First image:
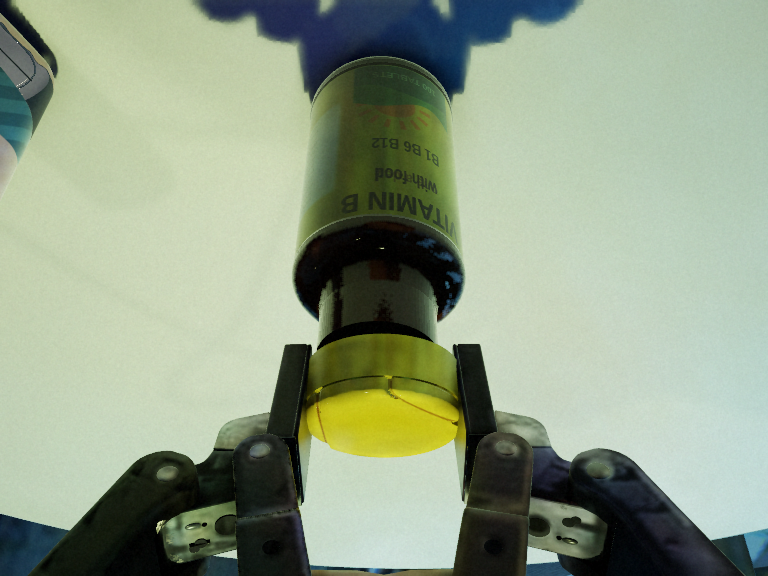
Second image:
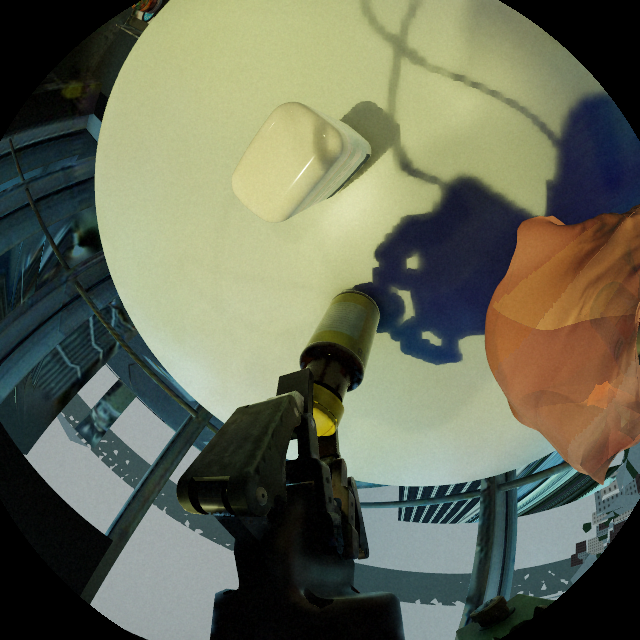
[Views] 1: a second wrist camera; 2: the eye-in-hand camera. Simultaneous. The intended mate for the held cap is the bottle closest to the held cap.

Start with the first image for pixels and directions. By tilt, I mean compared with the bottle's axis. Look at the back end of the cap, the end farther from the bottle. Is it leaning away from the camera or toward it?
Away

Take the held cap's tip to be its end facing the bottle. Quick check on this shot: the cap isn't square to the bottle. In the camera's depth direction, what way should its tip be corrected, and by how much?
Away from the camera, 6°

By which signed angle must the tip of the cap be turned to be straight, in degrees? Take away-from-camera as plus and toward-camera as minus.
+6°

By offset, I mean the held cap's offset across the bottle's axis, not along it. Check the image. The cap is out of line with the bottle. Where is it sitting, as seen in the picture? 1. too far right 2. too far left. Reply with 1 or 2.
1

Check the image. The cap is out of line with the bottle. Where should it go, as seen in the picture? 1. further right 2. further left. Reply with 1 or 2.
2

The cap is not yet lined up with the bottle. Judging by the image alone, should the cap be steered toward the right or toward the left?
Toward the left

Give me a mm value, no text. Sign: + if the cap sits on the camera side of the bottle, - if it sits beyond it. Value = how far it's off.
-1.3

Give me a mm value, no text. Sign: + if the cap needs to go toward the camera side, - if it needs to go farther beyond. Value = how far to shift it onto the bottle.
1.3

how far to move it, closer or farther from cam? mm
closer, 1.3 mm
